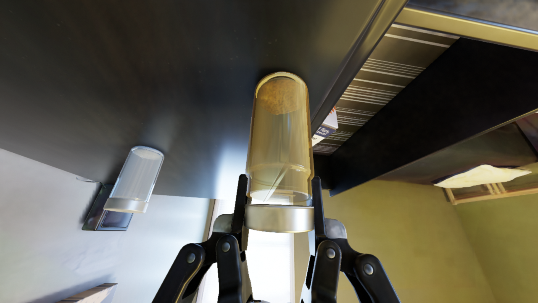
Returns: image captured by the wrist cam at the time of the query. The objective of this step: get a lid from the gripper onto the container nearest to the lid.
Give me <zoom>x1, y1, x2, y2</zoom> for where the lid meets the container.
<zoom>210, 140, 340, 270</zoom>
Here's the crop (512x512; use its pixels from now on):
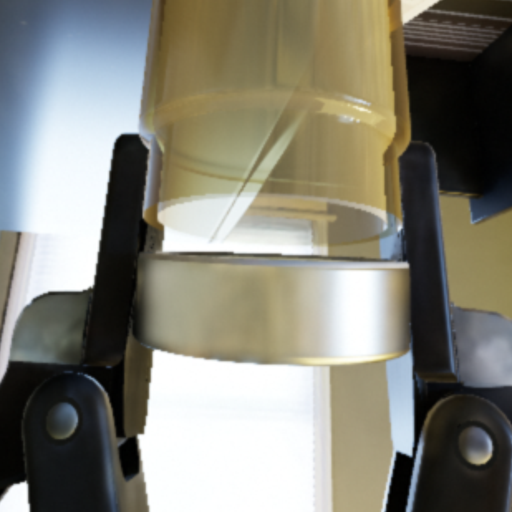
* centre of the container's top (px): [272, 152]
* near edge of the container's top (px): [273, 104]
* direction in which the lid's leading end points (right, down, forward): [0.03, -0.96, 0.28]
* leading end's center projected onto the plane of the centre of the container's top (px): [273, 172]
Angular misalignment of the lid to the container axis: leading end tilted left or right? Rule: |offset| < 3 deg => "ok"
ok
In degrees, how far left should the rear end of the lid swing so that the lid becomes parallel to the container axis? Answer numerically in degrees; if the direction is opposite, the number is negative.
0
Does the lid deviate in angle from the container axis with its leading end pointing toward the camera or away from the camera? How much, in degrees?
toward, 10 deg
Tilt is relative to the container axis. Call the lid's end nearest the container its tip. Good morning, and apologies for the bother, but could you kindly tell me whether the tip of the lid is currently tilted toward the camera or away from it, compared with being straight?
Toward
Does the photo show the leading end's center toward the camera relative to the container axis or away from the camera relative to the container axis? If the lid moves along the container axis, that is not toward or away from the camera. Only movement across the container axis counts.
away
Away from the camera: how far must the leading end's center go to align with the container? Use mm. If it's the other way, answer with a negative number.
-11
